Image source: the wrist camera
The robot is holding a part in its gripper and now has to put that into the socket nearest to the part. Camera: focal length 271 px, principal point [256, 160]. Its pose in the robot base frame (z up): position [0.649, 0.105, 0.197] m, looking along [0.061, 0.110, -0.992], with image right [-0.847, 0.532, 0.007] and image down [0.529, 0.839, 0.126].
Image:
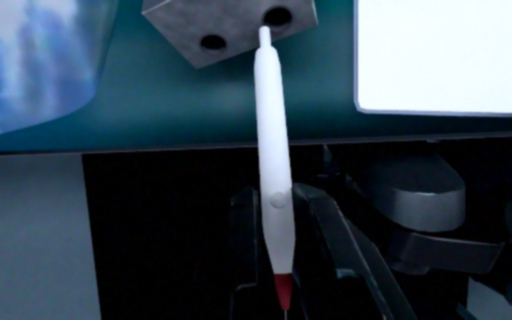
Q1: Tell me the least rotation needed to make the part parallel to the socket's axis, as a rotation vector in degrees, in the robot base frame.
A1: [1, -1, 0]
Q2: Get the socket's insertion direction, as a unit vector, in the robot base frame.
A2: [-0.43, -0.76, -0.48]
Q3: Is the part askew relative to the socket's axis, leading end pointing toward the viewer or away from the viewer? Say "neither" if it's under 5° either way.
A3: neither
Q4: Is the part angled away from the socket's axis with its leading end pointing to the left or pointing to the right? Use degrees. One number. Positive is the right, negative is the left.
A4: 0
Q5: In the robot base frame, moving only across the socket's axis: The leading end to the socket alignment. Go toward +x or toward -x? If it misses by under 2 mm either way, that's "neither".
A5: -x
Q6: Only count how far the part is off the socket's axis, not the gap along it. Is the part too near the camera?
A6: No
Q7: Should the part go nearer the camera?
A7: Yes
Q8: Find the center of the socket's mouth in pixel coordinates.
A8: [277, 20]
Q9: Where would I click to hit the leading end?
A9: [264, 30]
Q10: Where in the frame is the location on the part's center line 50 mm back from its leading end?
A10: [271, 122]
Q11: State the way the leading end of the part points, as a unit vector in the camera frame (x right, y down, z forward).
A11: [-0.04, -0.94, 0.35]
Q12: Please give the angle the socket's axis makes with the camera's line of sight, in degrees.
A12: 42°
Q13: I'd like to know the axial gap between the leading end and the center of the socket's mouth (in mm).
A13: 3 mm
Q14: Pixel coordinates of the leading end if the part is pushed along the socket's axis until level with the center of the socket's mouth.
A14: [264, 25]
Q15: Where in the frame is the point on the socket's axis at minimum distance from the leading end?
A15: [278, 25]
